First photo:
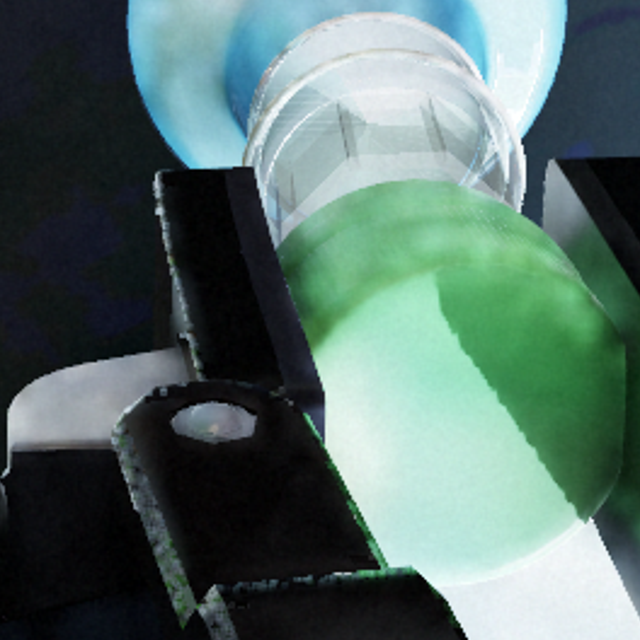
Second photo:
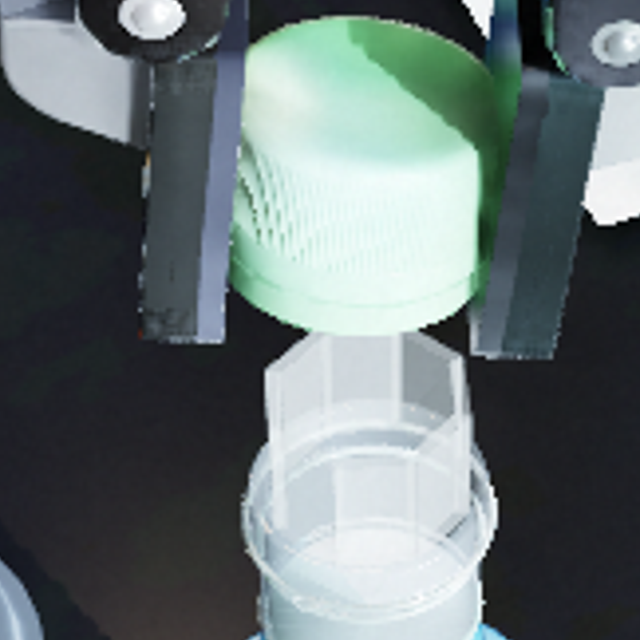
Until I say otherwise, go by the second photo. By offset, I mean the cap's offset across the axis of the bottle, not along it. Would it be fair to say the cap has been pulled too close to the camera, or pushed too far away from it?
pushed

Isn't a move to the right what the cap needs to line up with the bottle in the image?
Yes

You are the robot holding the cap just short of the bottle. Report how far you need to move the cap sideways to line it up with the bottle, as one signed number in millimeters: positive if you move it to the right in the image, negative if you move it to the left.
+1 mm

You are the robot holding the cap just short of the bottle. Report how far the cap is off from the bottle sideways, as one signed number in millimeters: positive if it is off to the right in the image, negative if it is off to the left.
-1 mm

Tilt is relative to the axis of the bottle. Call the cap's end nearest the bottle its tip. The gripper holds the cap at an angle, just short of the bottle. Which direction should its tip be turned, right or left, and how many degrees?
Right, 5 degrees

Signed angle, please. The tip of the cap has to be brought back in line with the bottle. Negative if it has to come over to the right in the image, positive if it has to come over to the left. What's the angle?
-5°

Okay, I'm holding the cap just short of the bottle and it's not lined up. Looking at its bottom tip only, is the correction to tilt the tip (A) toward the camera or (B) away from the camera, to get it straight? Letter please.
B
